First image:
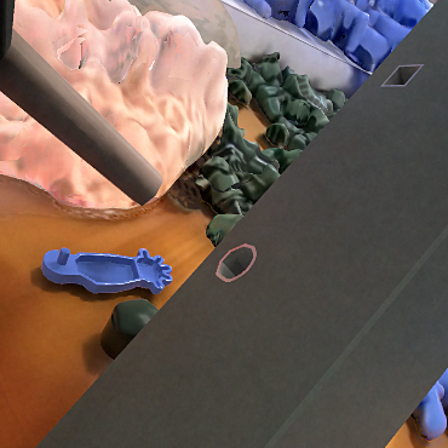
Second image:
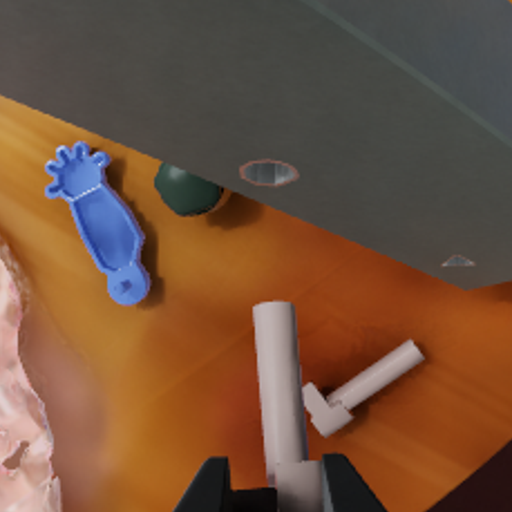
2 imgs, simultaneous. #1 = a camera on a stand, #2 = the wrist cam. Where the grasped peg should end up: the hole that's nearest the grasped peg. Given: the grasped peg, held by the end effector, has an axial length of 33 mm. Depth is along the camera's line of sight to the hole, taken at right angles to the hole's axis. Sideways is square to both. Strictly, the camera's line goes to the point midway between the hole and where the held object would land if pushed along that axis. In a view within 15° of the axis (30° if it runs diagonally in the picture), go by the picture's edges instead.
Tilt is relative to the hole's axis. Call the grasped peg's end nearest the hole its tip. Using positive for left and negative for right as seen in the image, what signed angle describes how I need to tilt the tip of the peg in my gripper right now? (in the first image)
5°
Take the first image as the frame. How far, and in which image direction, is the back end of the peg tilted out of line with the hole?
5° to the left
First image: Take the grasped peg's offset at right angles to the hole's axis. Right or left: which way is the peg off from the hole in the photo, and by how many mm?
Left, 2.9 mm
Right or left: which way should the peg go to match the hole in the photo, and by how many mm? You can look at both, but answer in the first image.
Right, 2.9 mm
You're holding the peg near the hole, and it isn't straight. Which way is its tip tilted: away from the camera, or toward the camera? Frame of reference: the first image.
away
